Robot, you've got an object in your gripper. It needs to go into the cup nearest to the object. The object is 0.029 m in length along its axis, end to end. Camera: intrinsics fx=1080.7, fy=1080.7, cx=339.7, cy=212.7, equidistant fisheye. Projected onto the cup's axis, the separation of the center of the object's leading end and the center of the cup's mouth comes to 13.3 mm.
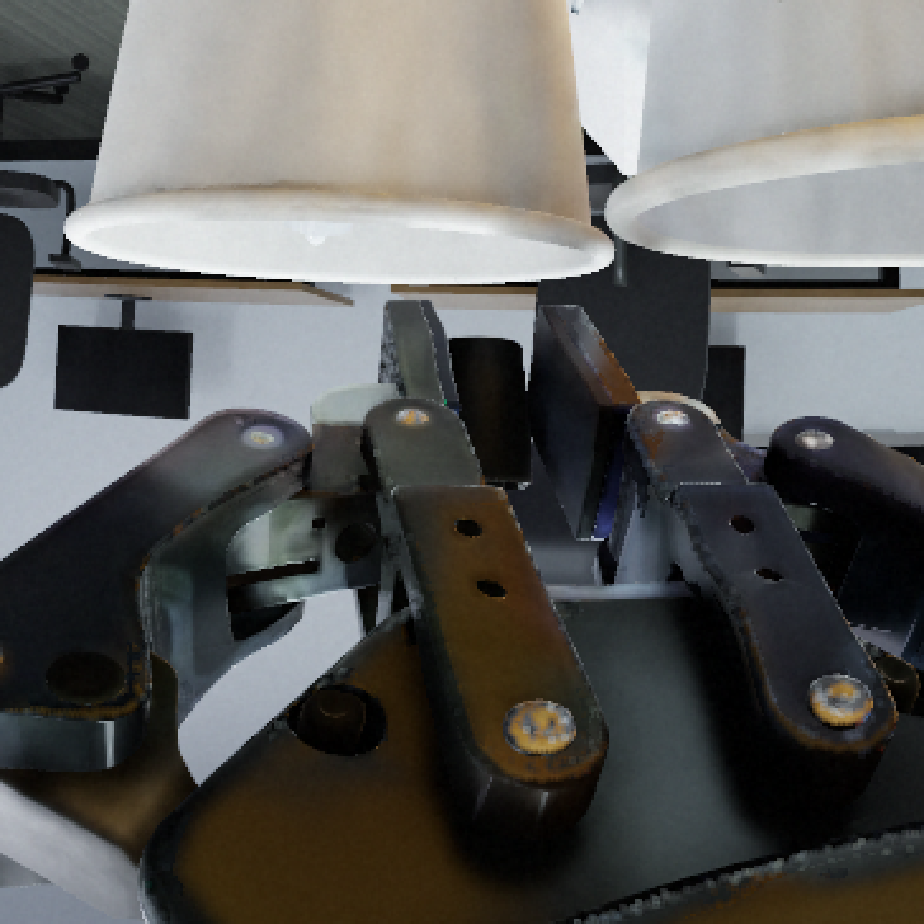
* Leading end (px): (475, 346)
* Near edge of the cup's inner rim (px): (319, 222)
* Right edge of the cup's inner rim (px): (596, 267)
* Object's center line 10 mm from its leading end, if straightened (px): (473, 406)
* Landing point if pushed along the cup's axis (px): (478, 266)

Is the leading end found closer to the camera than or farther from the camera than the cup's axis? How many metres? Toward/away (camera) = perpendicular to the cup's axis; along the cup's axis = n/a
Can't tell exactly from this view: probably between 0.0000 m and 0.0140 m farther. I'd look again from closer, or from another side.

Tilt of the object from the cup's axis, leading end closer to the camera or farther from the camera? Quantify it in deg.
12° farther

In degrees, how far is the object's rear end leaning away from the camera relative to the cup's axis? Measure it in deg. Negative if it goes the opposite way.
-12
